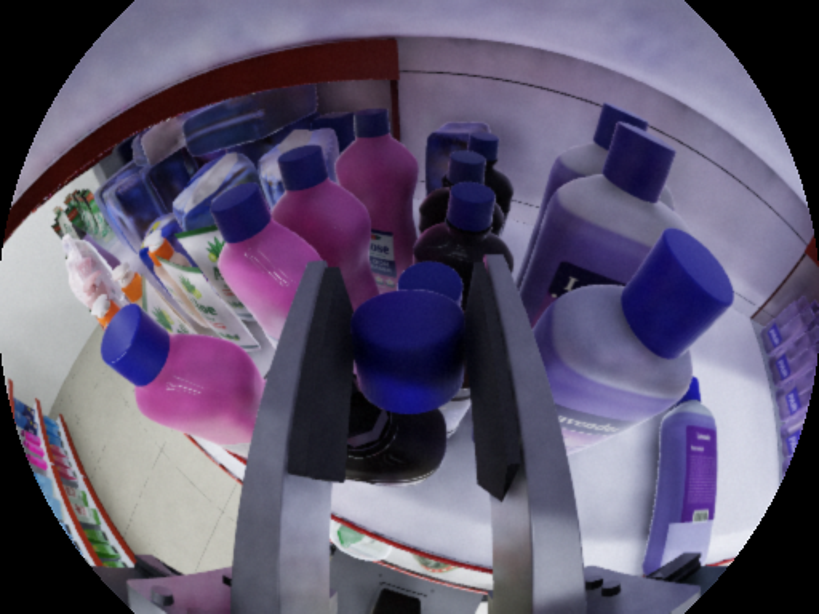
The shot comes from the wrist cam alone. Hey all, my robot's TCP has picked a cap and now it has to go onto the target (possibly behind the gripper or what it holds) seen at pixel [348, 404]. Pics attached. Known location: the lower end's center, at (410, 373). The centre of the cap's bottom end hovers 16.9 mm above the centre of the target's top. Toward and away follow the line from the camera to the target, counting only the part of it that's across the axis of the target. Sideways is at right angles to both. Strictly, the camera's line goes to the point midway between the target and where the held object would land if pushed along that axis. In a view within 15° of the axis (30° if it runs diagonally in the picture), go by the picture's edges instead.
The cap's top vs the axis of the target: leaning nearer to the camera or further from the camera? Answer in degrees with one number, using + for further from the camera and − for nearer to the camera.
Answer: 22

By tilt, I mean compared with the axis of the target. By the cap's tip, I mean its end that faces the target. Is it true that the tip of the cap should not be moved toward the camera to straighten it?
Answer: Yes

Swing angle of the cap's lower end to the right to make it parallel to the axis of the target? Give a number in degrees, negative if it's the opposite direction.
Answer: 7
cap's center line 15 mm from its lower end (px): (408, 327)
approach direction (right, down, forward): [0.03, 0.61, 0.79]
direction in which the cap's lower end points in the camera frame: [0.04, 0.87, 0.49]
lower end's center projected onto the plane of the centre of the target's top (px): (411, 394)
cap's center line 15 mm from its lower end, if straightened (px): (409, 346)
